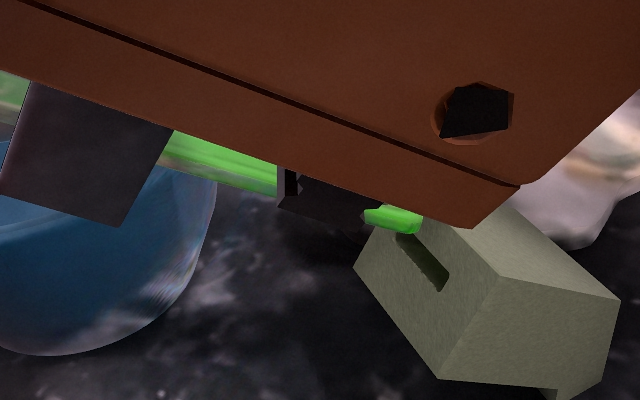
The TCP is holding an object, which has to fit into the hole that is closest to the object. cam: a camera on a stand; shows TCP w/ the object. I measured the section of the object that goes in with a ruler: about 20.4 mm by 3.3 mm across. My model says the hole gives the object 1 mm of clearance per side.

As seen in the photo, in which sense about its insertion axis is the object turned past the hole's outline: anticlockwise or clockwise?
anticlockwise

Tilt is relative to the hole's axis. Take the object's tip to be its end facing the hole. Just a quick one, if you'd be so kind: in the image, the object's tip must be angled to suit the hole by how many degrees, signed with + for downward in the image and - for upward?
-3°

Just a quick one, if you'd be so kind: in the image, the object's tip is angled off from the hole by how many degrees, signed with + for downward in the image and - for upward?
+3°

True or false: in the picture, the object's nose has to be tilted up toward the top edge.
True

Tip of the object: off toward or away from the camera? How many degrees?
Toward, 18°

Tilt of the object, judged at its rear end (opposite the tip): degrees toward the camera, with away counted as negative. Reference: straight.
-18°

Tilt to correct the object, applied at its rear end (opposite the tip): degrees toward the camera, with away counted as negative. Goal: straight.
18°

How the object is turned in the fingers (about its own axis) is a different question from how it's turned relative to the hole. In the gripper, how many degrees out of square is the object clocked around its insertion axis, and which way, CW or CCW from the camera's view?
26° CCW

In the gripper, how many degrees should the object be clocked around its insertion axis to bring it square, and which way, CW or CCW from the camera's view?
26° CW

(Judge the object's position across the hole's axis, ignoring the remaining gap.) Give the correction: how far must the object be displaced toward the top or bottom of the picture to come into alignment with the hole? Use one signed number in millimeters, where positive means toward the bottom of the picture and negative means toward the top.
+9 mm

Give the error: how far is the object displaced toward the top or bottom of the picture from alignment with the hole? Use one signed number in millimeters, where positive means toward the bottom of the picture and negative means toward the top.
-9 mm
